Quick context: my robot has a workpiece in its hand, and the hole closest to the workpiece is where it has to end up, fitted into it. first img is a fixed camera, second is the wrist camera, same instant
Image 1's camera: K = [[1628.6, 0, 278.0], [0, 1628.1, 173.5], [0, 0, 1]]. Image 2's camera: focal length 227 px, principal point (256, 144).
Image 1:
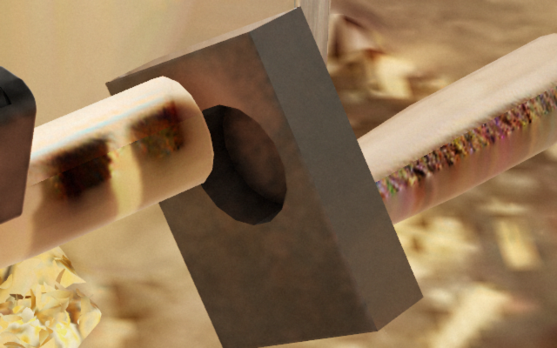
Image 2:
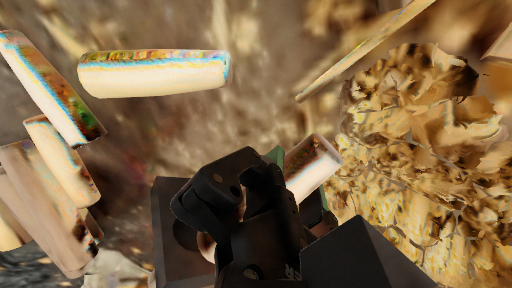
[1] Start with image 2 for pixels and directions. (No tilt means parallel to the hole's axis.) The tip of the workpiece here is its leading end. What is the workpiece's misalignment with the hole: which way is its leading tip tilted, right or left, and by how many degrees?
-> Left, 11 degrees

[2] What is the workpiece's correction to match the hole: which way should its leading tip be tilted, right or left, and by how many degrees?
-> Right, 11 degrees

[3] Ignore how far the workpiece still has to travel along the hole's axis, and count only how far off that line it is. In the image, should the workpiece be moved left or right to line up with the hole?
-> Left

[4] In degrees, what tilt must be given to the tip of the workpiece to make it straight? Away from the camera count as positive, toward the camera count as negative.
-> +7°

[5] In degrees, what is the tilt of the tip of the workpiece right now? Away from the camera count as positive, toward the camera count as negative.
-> -7°

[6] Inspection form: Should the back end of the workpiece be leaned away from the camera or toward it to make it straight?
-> The back end should be leaned 7° toward the camera.

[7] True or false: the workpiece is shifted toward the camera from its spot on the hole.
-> True

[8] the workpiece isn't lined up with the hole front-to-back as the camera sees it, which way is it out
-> forward, toward the camera

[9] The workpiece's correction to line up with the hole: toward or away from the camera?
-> Away
